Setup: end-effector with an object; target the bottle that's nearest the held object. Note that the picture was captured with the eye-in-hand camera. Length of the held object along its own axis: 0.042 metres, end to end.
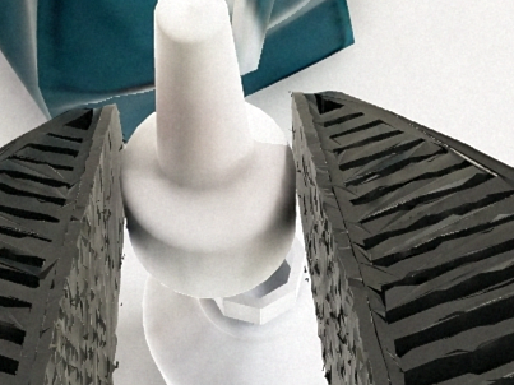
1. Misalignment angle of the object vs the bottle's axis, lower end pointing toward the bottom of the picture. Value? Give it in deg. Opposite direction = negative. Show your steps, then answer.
Lower end at [212, 224]
30 mm back along its center line: [198, 84]
If it were straight, that would be at [198, 132]
The difference has a component of 49.0 px toward the top of the picture
At about 10.1 px/mm, that's 49.0 / 10.1 = 4.9 mm
Its tail end leans asin(4.9 / 30) = 9° that way, so its lower end points toward the bottom of the picture
Final answer: 9
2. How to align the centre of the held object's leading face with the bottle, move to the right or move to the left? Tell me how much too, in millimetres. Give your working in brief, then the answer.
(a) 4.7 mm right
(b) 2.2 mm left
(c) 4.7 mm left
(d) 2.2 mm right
Lower end at [212, 224], bottle at [253, 258]
Gap along the axis ≈ 29.8 mm
Pushed straight on, it lands at [220, 284]
Its miss has a component of 33.5 px to the left
Scale that way ≈ 7.08 px/mm
Offset = 33.5 / 7.08 = 4.7 mm
Final answer: a
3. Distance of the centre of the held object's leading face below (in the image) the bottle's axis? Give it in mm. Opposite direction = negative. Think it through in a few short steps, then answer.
Lower end at [212, 224], bottle at [253, 258]
Gap along the axis ≈ 29.8 mm
Pushed straight on, it lands at [220, 284]
Its miss has a component of 24.9 px toward the bottom of the picture
Scale that way ≈ 6.85 px/mm
Offset = 24.9 / 6.85 = 3.6 mm
Final answer: 3.6
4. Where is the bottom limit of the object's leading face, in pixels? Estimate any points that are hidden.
[212, 302]
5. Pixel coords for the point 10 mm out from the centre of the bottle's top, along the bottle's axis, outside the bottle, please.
[253, 239]
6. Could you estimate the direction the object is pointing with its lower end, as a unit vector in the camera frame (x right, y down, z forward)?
[0.09, 0.43, 0.90]
